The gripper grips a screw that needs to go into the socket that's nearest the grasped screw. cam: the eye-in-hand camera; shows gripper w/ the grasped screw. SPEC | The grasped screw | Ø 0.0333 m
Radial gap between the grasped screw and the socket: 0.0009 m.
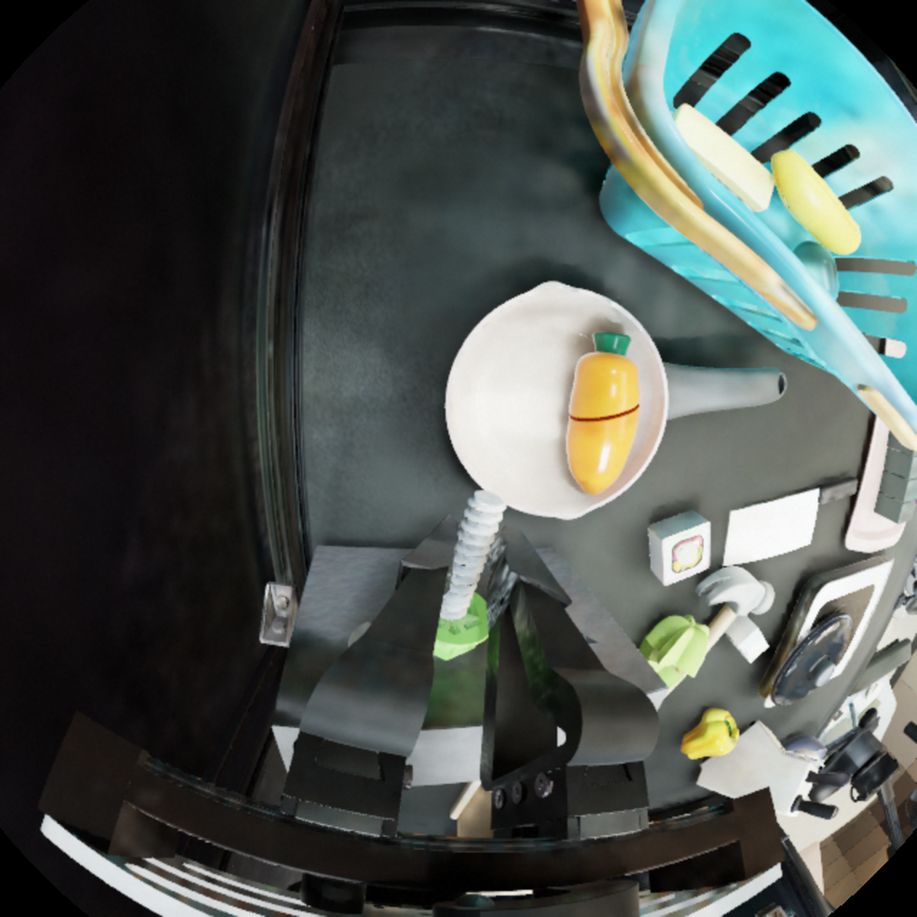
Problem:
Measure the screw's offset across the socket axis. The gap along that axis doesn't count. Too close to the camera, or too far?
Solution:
Too close.

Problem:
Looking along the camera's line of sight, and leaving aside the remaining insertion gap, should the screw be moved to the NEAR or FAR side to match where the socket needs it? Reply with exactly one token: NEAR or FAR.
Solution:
FAR

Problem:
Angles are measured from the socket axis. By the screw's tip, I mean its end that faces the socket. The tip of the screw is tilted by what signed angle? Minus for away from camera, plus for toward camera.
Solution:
-7°

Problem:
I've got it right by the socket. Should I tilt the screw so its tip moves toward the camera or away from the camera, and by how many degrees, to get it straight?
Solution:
Tip toward the camera, 7°

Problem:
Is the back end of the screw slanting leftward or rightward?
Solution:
It slants rightward.
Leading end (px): (441, 633)
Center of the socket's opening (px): (392, 644)
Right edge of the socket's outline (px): (436, 647)
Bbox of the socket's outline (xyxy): [348, 617, 436, 674]
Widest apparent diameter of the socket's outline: 88 px
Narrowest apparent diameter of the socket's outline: 56 px
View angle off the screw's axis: 45°
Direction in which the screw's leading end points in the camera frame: [-0.26, 0.90, 0.35]
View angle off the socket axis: 48°
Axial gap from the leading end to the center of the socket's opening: 11 mm
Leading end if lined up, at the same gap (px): (392, 622)
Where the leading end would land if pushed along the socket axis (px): (439, 655)
